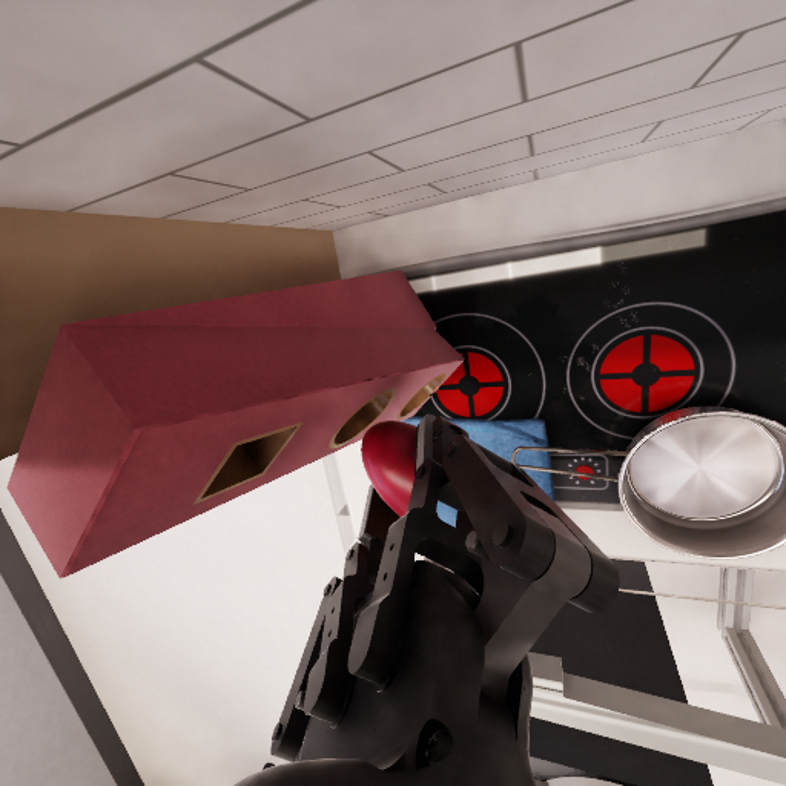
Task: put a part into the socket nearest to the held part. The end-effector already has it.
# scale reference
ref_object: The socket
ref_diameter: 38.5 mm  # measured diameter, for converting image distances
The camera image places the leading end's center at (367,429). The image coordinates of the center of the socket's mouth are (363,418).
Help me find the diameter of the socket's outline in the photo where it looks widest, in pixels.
76 px
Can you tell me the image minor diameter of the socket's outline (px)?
18 px
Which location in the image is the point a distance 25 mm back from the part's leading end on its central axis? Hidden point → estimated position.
(407,465)
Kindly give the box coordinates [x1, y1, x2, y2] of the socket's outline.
[334, 391, 392, 444]
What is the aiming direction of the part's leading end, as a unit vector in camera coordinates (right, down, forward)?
[-0.75, -0.66, 0.08]
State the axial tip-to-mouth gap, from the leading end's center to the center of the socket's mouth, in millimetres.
8.2 mm
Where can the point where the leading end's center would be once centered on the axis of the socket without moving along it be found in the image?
(374,430)
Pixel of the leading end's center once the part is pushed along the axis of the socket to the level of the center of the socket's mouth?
(356,417)
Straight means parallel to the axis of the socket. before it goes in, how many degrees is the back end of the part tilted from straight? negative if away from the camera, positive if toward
-8°
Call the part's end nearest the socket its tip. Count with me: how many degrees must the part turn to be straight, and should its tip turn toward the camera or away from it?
8 degrees, away from the camera.
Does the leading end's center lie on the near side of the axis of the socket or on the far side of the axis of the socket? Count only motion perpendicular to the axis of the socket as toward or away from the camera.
near side
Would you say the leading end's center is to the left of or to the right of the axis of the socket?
left
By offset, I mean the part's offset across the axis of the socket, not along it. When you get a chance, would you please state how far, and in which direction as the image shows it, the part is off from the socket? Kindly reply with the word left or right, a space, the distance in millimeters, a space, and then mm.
left 2.3 mm
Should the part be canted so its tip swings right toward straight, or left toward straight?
Right
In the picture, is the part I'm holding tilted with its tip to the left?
Yes
